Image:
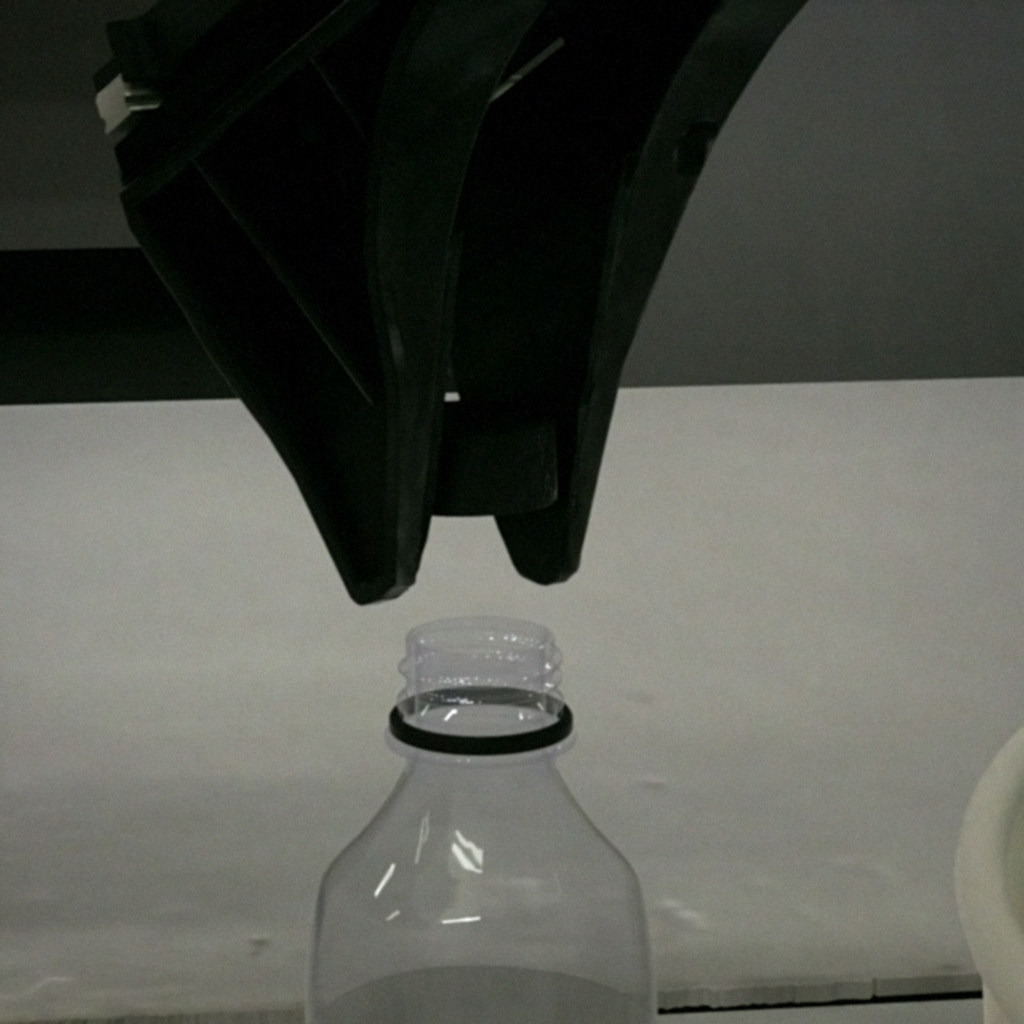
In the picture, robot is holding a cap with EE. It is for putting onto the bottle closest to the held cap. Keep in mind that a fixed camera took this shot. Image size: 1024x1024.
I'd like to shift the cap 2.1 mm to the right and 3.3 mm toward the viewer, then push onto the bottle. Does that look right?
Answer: Yes. It's already straight, so go ahead.

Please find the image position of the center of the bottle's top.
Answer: (480, 635)

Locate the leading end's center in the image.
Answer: (466, 498)

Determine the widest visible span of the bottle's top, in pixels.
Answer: 148

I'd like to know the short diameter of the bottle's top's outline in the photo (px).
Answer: 40

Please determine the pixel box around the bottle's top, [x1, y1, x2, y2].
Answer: [406, 615, 553, 656]

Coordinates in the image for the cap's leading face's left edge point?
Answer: (376, 499)

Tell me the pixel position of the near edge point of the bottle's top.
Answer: (480, 656)

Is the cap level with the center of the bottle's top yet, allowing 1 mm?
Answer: no

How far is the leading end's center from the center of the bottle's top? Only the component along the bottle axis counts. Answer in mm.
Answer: 22.6 mm

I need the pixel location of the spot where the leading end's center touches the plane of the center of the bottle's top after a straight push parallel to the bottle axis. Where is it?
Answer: (467, 630)
